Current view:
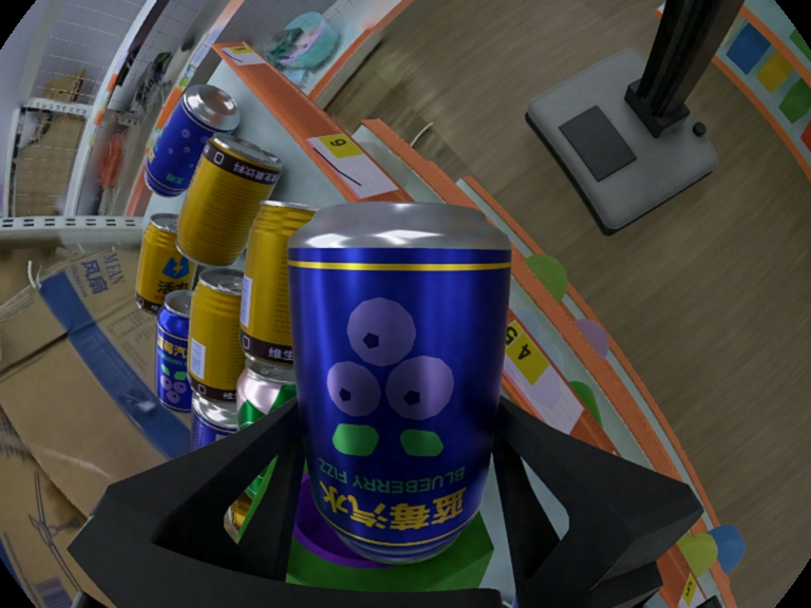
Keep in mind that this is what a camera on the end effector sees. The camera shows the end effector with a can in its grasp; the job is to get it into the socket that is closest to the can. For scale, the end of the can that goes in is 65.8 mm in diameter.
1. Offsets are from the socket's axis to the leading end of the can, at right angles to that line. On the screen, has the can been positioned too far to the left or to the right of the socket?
It has been positioned too far to the right.
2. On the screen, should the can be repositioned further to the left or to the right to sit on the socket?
It should be repositioned further to the left.
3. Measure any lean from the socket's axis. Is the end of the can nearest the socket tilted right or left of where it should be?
right
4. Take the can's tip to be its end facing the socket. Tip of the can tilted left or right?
Right
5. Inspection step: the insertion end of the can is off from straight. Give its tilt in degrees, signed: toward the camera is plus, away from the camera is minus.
-2.9°
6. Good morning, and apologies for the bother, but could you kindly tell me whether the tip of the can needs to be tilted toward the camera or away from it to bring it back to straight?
Toward
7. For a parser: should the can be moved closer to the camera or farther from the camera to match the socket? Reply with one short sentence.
It should be moved farther from the camera.
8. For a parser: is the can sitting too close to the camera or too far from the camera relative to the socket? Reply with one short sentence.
It is too close to the camera.
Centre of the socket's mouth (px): [366, 504]
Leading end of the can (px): [398, 513]
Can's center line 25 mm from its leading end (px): [398, 470]
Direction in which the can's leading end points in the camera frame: [-0.01, 0.98, 0.19]
